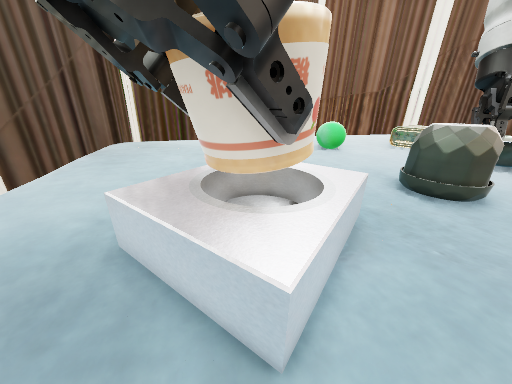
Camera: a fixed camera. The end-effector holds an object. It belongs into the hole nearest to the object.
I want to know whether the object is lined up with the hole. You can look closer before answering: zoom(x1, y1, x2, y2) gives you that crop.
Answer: zoom(160, 50, 390, 280)
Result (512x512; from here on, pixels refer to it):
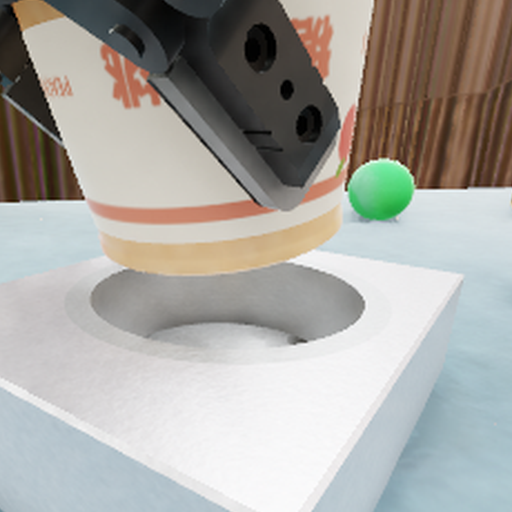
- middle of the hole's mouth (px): (226, 289)
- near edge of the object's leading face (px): (219, 275)
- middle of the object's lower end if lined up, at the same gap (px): (228, 231)
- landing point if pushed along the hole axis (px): (218, 284)
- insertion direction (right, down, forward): [-0.02, 0.92, 0.38]
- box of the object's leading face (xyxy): [101, 194, 341, 277]
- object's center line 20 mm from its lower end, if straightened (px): (221, 160)
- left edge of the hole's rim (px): (94, 286)
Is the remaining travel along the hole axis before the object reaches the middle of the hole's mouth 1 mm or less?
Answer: no
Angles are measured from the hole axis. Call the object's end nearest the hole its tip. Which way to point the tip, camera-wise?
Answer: Toward the camera.
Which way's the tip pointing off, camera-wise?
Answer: Away from the camera.
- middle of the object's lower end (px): (219, 227)
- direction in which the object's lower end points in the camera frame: [0.11, 0.87, 0.48]
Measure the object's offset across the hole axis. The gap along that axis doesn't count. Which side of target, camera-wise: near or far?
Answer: Far.
